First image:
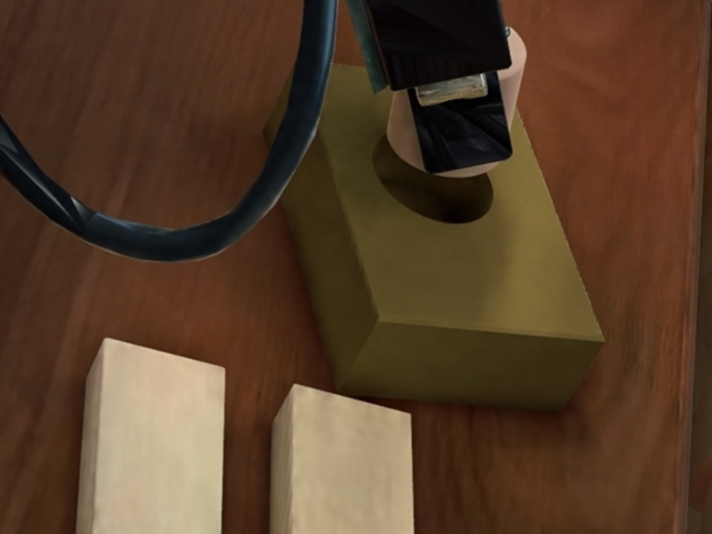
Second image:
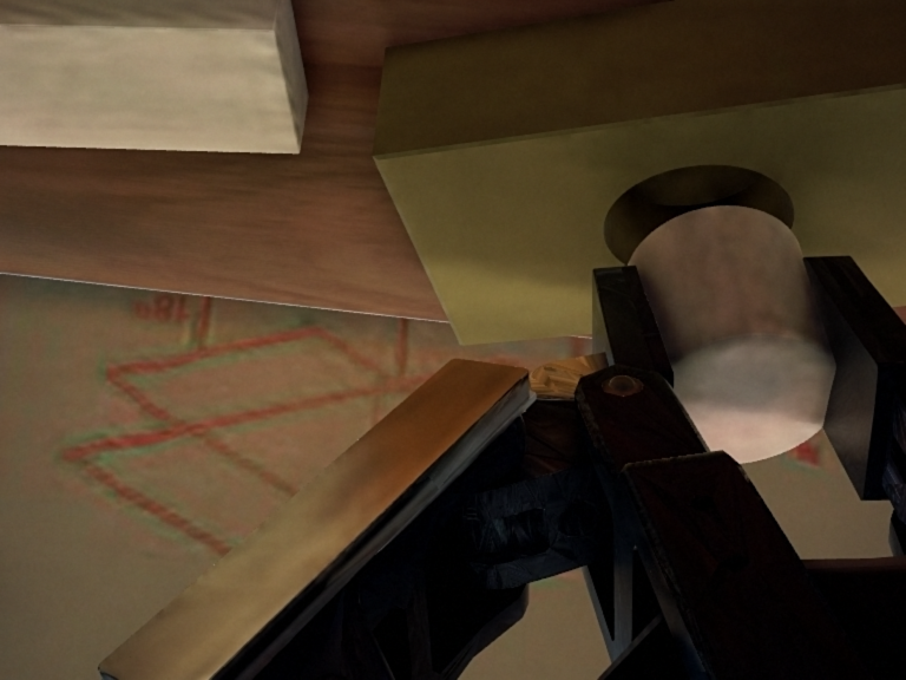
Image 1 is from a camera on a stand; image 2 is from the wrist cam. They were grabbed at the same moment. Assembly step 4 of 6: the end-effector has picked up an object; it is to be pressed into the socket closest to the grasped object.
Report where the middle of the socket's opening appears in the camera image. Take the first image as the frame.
(433, 175)
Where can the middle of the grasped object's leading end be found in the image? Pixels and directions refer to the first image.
(445, 140)
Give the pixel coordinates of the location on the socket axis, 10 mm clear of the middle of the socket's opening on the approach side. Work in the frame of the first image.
(448, 146)
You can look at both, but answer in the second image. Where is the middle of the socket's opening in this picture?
(697, 226)
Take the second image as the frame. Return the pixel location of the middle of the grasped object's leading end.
(711, 273)
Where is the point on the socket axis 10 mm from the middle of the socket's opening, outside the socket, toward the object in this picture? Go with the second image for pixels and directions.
(701, 273)
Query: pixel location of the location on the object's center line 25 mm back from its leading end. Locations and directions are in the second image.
(739, 383)
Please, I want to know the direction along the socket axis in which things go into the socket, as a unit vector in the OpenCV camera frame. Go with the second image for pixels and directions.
[0.05, -0.85, 0.53]
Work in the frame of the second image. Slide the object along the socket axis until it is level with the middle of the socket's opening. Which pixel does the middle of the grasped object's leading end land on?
(706, 223)
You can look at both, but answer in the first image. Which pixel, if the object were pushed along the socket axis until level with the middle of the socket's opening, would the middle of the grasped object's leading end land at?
(429, 170)
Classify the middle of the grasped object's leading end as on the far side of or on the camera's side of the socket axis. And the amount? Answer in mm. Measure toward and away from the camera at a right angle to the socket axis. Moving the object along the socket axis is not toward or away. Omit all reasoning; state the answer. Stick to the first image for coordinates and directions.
far side, 1.1 mm
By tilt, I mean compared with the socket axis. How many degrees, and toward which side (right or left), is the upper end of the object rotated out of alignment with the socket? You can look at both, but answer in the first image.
13° to the left
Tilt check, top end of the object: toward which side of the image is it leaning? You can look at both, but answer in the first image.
Left
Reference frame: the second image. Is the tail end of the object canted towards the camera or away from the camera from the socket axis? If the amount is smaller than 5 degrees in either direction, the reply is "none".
towards
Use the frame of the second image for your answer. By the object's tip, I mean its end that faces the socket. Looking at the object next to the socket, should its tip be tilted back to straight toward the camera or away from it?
Its tip should be tilted back toward the camera.
